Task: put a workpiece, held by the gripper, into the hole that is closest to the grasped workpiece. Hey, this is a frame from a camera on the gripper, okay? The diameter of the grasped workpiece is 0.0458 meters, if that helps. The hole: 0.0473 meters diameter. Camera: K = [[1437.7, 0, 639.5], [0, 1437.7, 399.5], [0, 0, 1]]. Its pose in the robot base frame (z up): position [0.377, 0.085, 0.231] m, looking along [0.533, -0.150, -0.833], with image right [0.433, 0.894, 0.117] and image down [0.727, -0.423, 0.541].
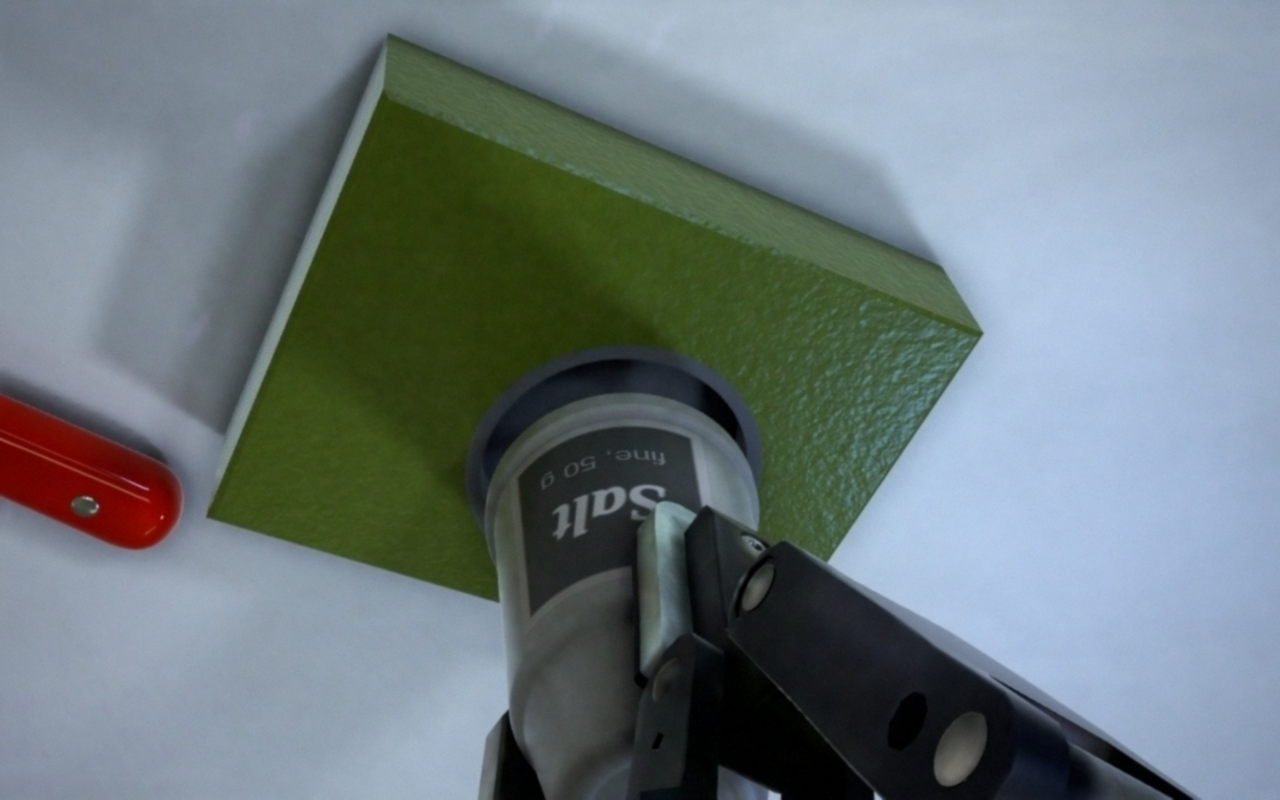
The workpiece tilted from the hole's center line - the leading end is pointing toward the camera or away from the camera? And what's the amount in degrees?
away, 4°
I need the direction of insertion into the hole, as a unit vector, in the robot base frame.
[0.00, 0.00, -1.00]
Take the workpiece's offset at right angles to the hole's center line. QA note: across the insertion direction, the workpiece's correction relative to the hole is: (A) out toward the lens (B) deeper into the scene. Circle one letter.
B
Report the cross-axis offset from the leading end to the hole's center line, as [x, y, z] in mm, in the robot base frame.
[0.9, -0.3, 0.0]
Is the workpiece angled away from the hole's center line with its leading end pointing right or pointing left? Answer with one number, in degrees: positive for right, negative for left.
1
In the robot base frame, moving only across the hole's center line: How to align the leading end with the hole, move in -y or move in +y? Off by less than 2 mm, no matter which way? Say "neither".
neither
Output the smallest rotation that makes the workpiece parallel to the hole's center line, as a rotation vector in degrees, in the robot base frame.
[0, 5, 0]
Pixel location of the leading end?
(621, 508)
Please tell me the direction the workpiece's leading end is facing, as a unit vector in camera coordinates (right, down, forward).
[-0.09, -0.48, 0.87]
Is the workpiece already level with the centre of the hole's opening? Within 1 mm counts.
no
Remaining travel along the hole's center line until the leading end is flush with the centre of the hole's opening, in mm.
11 mm
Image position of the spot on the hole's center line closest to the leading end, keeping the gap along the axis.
(622, 512)
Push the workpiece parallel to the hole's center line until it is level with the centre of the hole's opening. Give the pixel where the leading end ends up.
(614, 469)
